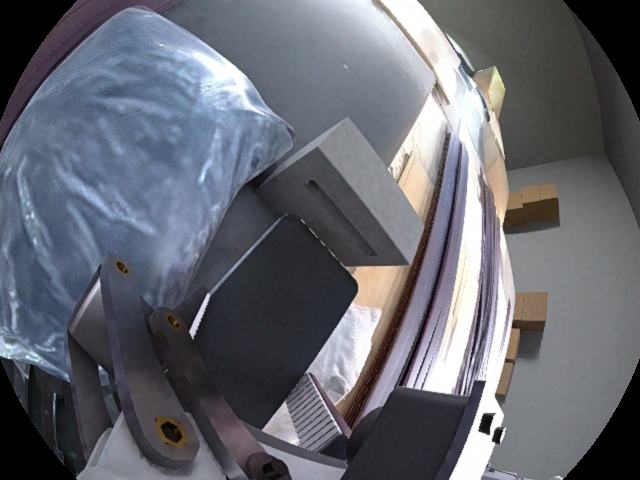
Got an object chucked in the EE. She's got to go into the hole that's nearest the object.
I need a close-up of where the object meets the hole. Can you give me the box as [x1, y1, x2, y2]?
[90, 80, 420, 410]
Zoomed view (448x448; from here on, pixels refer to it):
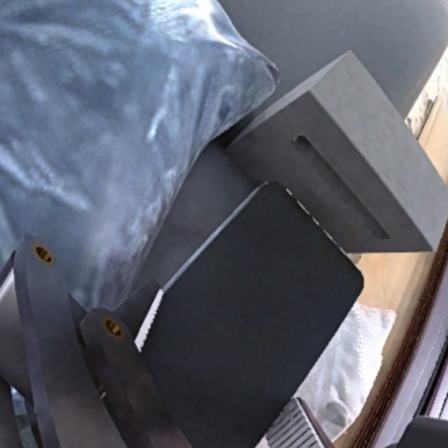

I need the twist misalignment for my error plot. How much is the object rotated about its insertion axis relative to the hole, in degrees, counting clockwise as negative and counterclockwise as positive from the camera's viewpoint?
7°

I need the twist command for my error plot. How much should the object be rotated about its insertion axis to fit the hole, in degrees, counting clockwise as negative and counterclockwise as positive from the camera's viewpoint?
-7°
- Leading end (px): [321, 231]

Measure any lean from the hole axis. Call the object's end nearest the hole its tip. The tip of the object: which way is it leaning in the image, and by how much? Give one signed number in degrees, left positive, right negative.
-5°

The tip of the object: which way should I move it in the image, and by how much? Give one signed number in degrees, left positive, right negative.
5°

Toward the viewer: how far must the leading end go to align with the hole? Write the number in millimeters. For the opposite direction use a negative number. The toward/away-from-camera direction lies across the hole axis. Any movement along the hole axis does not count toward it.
+4.3

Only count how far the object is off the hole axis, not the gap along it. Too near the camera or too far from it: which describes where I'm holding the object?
Too far from it.
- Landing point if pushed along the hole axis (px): [342, 197]
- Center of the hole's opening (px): [344, 192]
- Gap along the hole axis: 24.0 mm

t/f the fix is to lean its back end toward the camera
false

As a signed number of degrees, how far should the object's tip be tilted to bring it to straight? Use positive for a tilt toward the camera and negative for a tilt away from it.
+4°
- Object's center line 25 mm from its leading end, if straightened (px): [295, 272]
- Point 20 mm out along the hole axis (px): [326, 221]
